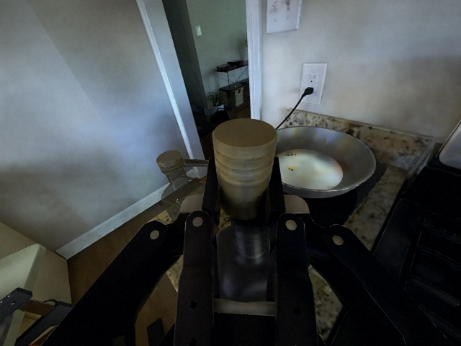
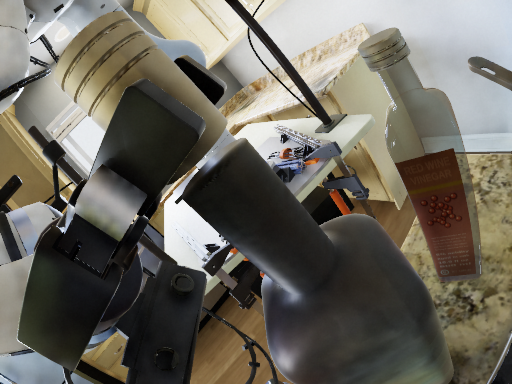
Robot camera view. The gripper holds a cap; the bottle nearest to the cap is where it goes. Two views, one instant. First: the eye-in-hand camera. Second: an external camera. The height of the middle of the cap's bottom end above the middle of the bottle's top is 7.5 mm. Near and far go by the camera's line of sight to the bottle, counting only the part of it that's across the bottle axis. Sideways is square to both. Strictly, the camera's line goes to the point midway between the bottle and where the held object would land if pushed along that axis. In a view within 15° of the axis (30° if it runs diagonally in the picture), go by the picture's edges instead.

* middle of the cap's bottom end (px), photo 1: (242, 200)
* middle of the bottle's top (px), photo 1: (247, 204)
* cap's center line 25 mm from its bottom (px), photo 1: (243, 172)
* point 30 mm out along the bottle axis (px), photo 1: (244, 172)
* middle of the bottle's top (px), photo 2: (212, 167)
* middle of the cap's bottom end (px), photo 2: (194, 151)
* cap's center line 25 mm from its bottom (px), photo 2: (141, 99)
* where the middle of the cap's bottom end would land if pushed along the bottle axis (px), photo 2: (209, 166)
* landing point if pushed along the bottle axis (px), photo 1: (243, 207)
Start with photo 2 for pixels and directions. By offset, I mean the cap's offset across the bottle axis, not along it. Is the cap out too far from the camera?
Yes
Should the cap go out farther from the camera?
No
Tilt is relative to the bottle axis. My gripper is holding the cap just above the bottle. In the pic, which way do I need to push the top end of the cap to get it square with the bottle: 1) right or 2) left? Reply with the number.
1
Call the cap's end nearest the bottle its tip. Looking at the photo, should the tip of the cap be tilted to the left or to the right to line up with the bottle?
To the left.
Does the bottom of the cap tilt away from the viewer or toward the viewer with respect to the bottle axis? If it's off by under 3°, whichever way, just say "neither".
away
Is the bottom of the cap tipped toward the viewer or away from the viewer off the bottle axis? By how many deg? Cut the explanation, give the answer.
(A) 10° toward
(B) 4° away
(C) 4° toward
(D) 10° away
B
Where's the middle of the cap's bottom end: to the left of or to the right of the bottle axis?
left
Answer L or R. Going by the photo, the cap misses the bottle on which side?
L
